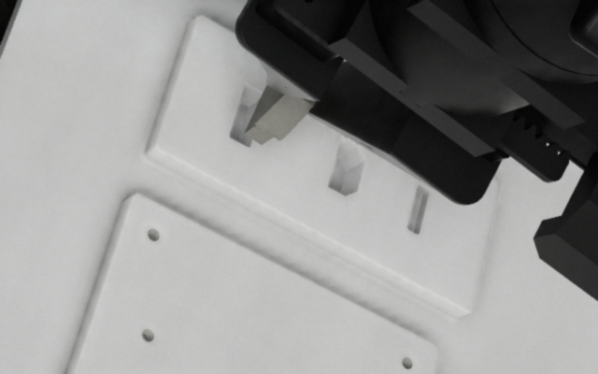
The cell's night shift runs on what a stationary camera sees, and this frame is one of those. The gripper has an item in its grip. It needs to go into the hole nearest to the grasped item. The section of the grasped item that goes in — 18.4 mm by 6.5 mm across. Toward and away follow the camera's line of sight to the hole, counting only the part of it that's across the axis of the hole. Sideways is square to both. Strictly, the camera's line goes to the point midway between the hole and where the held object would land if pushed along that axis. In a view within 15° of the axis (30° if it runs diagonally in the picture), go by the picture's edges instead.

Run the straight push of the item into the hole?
Not yet. Roll the item 7.1° anticlockwise, as seen from its tail end. Shift the item 2.8 mm toward the top of the picture and 2.1 mm away from the viewer. Then slide it straight in.
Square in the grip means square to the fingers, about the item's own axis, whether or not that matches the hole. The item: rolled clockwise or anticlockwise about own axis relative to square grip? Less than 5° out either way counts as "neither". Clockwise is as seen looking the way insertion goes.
neither
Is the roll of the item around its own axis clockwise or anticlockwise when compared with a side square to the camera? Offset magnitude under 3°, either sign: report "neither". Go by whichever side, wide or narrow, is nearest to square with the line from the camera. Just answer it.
Anticlockwise
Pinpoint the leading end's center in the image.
(263, 115)
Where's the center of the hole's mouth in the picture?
(247, 115)
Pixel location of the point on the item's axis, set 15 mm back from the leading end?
(289, 98)
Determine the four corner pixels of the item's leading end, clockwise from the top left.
(266, 86), (283, 98), (261, 145), (244, 133)
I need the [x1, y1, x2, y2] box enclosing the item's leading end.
[244, 86, 283, 145]
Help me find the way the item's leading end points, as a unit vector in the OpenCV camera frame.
[-0.51, 0.31, 0.81]
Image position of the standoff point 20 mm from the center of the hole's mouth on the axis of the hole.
(281, 92)
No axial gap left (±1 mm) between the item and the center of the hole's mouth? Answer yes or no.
No
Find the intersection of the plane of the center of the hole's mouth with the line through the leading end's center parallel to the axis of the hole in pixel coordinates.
(248, 126)
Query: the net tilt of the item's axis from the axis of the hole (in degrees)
0.6°
